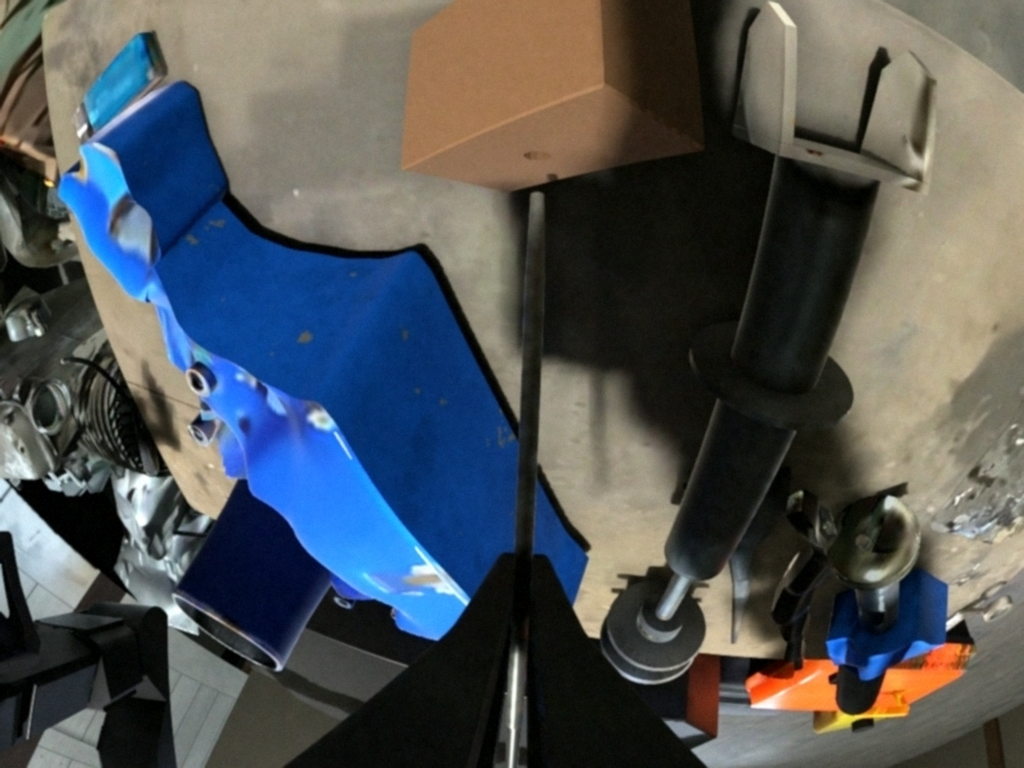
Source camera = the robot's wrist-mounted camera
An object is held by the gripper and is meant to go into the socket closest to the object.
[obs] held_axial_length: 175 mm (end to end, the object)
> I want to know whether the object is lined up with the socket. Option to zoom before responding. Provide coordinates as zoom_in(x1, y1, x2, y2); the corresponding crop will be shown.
zoom_in(440, 130, 640, 330)
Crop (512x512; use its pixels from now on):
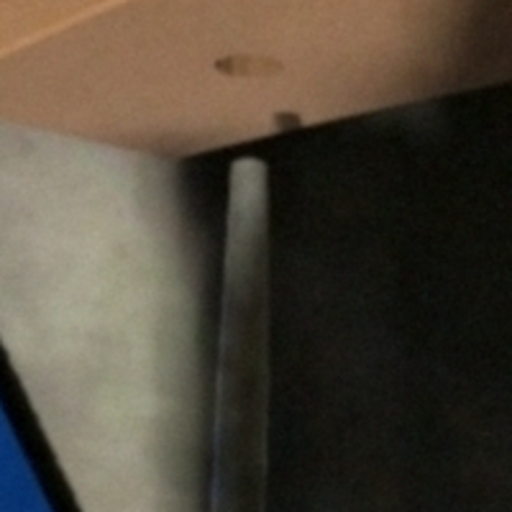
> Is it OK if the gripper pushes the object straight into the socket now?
Not yet. Tilt the object's back end 6° away from the viewer, pivoting on its leading end. Move the object 3 mm toward the viewer. Then slide it straight in.
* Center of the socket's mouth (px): (249, 66)
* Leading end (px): (249, 165)
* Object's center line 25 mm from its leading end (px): (240, 448)
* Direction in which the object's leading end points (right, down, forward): [0.04, -1.00, -0.03]
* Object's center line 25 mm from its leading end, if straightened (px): (244, 450)
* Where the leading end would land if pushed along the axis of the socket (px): (251, 75)
